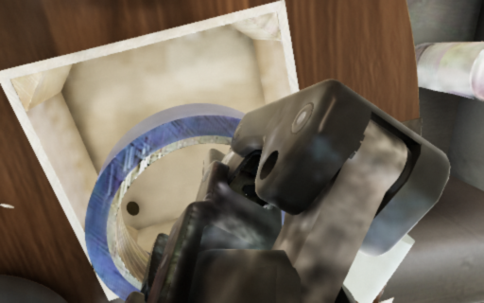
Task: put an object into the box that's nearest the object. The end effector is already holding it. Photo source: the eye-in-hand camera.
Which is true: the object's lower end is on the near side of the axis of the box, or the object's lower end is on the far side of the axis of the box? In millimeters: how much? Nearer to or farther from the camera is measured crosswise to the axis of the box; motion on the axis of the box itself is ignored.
far side, 15 mm
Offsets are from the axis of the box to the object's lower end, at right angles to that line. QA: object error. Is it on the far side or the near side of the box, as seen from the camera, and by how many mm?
Far side, 15 mm
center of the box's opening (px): [188, 164]
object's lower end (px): [201, 201]
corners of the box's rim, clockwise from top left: [8, 78], [277, 10], [314, 224], [113, 293]
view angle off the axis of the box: 21°
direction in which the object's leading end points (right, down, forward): [-0.24, -0.32, 0.92]
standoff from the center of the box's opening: 14 mm
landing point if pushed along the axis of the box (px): [198, 189]
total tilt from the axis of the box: 1°
